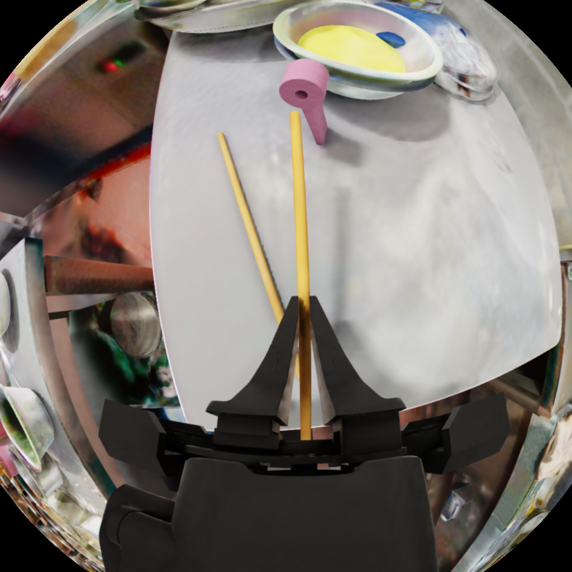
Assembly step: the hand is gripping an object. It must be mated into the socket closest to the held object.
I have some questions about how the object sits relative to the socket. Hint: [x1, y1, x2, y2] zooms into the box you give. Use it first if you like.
[230, 60, 340, 170]
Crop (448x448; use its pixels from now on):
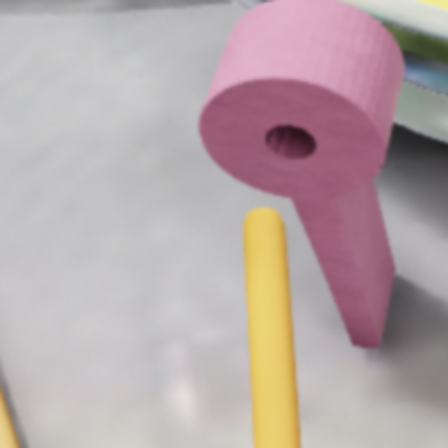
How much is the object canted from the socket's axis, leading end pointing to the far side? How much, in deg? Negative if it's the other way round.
-6
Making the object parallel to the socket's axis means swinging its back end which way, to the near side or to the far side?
Near side
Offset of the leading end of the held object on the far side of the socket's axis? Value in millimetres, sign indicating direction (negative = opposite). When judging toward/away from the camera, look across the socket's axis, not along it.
-5.8
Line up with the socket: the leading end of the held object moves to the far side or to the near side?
Far side
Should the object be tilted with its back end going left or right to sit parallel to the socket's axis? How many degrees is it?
16° left
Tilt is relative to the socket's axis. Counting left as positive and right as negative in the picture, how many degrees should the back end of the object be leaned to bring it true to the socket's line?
16°
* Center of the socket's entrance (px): [290, 142]
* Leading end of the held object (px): [262, 215]
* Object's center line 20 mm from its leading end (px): [269, 322]
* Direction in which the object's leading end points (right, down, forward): [-0.04, -0.99, -0.16]
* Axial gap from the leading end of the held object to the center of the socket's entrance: 23.9 mm
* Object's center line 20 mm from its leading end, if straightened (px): [236, 310]
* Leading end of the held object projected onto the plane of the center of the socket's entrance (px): [291, 119]
